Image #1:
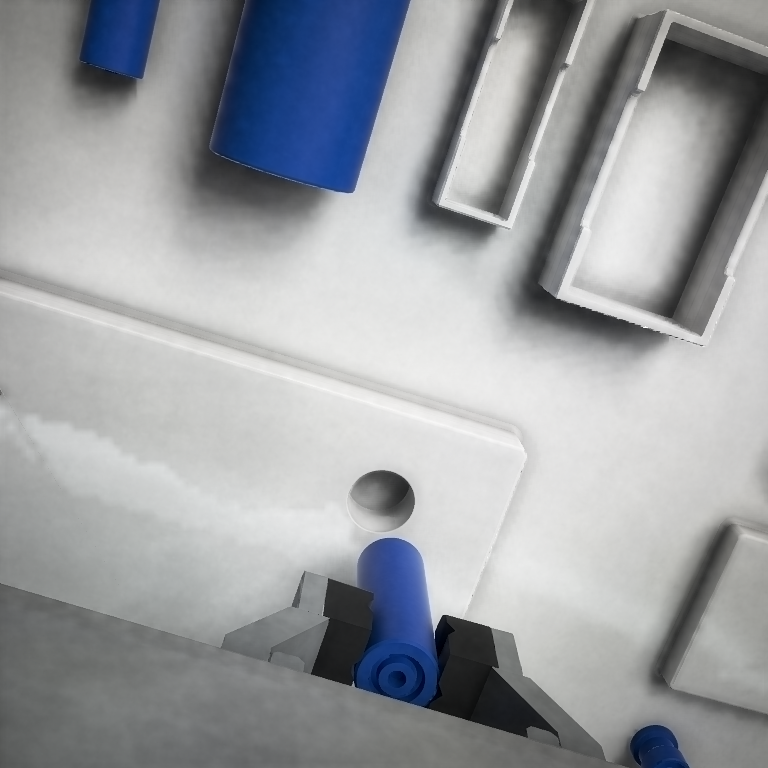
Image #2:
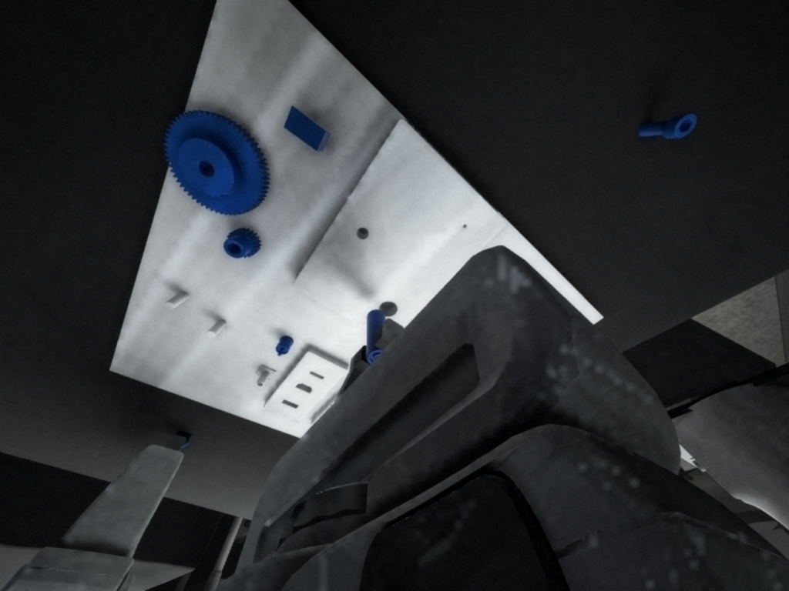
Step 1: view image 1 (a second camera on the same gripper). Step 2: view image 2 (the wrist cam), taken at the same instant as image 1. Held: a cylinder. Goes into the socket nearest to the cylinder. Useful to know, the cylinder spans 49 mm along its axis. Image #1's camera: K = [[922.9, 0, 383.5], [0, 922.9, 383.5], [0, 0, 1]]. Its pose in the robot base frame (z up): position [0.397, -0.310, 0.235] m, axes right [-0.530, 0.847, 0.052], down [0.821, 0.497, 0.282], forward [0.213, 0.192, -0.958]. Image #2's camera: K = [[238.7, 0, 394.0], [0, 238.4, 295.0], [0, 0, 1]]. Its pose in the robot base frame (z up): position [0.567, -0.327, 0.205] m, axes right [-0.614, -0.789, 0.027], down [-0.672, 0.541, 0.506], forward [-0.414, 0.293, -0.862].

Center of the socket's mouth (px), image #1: (381, 502)
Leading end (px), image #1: (390, 568)
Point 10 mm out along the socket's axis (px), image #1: (383, 518)
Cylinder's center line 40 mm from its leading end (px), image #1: (395, 654)
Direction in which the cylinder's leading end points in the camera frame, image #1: [-0.02, -0.23, 0.97]
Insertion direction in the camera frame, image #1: [-0.05, -0.28, 0.96]
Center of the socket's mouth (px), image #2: (388, 309)
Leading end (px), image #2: (376, 317)
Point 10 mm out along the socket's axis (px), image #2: (388, 315)
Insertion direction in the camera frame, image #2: [-0.03, -0.51, 0.86]
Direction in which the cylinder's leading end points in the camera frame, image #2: [-0.09, -0.49, 0.86]
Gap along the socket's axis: 15.2 mm
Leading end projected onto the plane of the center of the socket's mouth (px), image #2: (376, 307)
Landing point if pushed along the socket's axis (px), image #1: (387, 540)

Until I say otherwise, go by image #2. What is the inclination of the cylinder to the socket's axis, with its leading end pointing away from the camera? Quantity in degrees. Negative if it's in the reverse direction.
1

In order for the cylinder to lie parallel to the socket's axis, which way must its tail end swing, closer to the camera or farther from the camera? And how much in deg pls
Farther, 1°

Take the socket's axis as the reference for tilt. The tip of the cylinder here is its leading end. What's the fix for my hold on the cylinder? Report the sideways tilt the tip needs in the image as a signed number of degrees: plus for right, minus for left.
4°

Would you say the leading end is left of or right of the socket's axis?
Left

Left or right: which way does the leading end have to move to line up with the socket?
Right

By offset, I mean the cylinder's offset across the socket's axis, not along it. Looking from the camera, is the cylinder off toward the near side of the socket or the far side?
Near side

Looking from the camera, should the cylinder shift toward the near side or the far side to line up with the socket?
Far side
